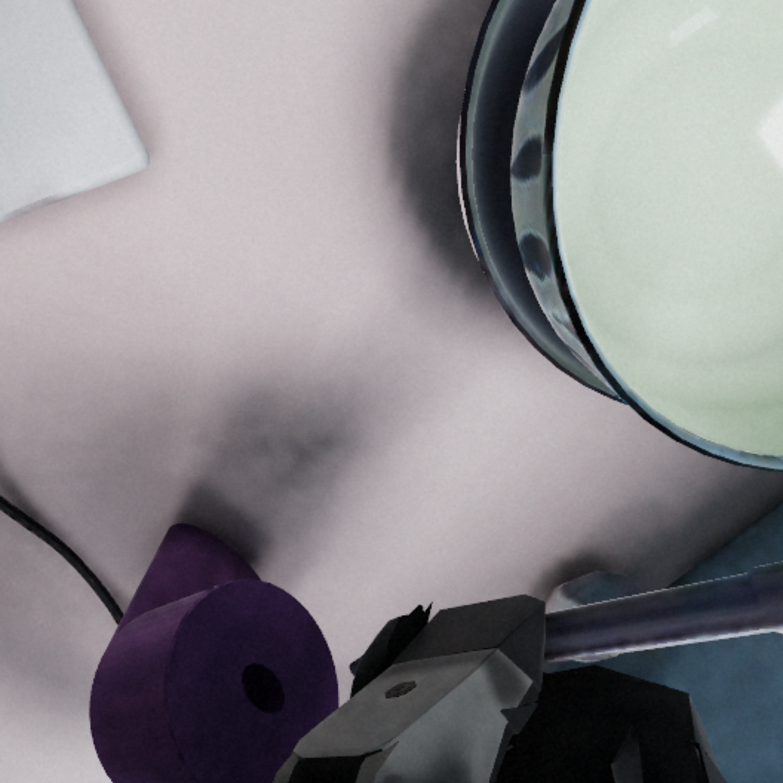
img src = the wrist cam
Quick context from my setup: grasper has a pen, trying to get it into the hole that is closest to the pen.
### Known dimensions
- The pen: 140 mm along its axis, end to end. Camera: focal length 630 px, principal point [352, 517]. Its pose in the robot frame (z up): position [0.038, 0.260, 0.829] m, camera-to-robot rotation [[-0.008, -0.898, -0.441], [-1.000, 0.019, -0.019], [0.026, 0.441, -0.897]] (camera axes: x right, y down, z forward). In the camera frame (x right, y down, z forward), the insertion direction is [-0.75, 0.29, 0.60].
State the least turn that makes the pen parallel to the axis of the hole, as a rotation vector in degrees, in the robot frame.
[4, 1, -2]
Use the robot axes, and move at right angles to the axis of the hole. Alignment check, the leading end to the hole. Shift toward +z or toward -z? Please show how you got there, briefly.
Move toward the bottom of the picture ≈ -0.2 mm, along [-0.76, -0.17, 0.63]
Move further from the camera ≈ -9.2 mm, along [-0.40, -0.65, -0.65]
z: -0.2 × 0.63 + -9.2 × -0.65 = 5.9 mm
Final answer: +z
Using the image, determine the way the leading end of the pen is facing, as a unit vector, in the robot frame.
[-0.54, 0.69, -0.49]
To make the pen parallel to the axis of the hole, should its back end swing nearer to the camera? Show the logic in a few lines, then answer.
If it were straight, the pen would be seen about 50° from end-on
It's seen about 45° from end-on
Its back end leans 50 - 45 = 5° nearer to the camera, so its leading end points further from the camera
Final answer: no
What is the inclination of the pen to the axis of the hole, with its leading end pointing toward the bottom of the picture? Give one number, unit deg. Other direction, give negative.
-1
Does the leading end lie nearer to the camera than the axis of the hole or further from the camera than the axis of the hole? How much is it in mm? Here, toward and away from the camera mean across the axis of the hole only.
further, 9.2 mm
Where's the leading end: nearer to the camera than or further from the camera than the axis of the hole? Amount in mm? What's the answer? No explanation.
further, 9.2 mm
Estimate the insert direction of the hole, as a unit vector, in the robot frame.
[-0.52, 0.74, -0.42]
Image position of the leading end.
[355, 670]
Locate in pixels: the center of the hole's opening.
[263, 688]
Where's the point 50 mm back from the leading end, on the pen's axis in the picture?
[549, 637]
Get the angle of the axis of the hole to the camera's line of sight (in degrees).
42 degrees
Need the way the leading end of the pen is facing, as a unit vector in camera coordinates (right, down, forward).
[-0.70, 0.28, 0.66]
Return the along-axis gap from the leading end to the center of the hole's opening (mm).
22.0 mm
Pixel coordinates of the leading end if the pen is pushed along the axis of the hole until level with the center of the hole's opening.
[290, 683]
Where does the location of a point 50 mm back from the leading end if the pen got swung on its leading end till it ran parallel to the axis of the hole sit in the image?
[557, 630]
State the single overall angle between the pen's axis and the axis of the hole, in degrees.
5 degrees
